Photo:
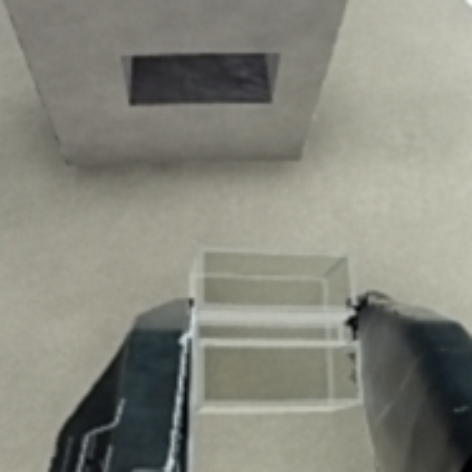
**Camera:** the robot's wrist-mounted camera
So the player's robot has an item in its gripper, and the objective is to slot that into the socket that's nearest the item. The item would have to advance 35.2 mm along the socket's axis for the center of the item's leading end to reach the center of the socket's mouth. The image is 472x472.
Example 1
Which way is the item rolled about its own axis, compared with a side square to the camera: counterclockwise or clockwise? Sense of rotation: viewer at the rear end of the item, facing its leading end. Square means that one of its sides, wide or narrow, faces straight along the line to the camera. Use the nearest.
clockwise
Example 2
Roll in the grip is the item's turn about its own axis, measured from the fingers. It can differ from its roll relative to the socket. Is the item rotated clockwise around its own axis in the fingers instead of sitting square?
yes
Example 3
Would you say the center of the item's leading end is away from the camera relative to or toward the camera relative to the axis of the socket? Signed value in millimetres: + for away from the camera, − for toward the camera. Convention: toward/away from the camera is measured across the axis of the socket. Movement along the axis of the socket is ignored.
+11.8
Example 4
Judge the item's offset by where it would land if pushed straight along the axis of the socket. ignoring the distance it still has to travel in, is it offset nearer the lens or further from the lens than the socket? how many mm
further from the lens, 11.8 mm
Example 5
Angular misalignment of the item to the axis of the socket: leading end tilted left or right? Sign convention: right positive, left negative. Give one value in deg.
+1
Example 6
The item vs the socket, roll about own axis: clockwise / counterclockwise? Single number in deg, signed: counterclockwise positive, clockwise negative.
-6
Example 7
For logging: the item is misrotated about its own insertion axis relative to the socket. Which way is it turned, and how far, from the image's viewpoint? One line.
clockwise 6 degrees
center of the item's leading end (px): x=267, y=262
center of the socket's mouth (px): x=200, y=80
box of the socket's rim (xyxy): [120, 53, 280, 105]
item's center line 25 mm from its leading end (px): x=272, y=394
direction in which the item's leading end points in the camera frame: [0.00, -0.95, 0.32]
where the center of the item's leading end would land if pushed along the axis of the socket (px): x=255, y=110
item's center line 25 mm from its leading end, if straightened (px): x=275, y=393
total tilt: 2 deg
